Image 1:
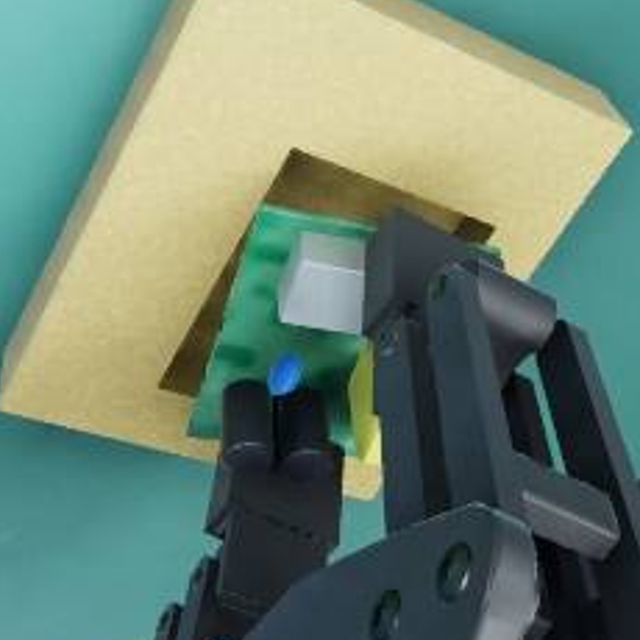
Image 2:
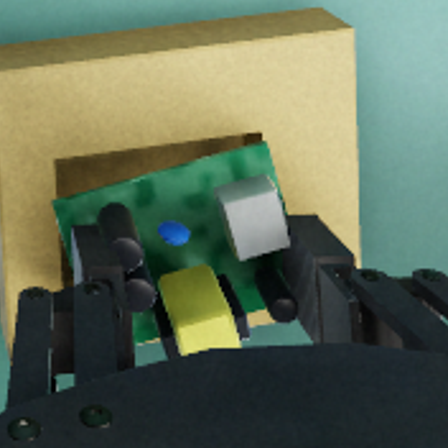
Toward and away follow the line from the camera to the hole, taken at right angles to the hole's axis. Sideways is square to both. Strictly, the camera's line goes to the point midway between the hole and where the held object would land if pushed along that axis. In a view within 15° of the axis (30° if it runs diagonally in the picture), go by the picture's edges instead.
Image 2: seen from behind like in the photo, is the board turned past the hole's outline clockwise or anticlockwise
anticlockwise
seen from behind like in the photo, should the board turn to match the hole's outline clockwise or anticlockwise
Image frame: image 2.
clockwise
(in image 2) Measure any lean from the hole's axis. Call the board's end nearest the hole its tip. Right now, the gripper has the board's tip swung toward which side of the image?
Right
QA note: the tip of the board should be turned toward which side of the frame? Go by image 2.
Left
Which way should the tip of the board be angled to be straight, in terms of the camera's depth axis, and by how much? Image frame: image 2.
Toward the camera, 5°
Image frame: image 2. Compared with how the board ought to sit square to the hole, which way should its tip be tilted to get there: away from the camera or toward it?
Toward it
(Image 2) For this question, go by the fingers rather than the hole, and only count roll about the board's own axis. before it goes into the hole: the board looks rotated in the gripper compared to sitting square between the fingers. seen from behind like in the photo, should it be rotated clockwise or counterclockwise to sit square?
clockwise
